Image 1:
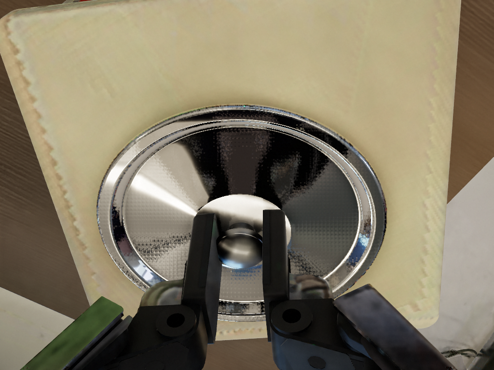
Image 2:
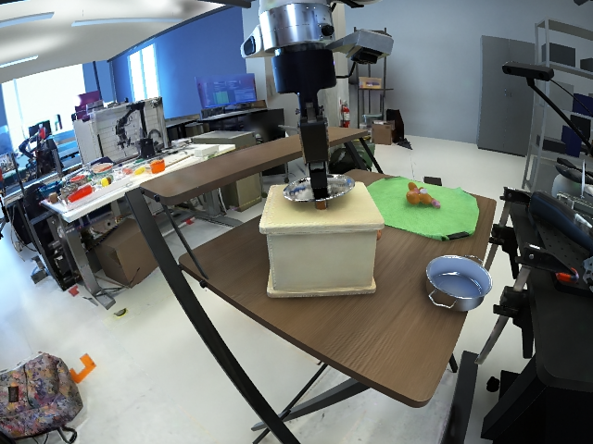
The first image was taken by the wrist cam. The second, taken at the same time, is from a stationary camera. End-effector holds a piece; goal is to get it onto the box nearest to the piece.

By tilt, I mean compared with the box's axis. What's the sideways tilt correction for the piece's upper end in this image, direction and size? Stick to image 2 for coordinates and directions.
Right, 7°
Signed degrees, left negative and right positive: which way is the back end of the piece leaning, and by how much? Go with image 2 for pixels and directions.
-7°
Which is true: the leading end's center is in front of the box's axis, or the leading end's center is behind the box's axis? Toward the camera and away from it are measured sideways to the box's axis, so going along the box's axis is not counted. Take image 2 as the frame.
Behind
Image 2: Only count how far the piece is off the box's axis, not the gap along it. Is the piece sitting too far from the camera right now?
Yes
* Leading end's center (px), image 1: (241, 224)
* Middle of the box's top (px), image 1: (246, 196)
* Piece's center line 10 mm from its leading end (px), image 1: (240, 244)
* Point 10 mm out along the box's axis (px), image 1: (244, 211)
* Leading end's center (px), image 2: (319, 188)
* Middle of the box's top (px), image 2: (319, 200)
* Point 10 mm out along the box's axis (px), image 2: (319, 193)
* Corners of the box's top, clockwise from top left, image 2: (270, 184), (362, 181), (386, 222), (258, 227)
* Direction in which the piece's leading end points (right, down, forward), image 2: [0.17, 0.88, 0.44]
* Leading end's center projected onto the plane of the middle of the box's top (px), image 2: (319, 200)
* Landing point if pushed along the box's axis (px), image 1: (243, 197)
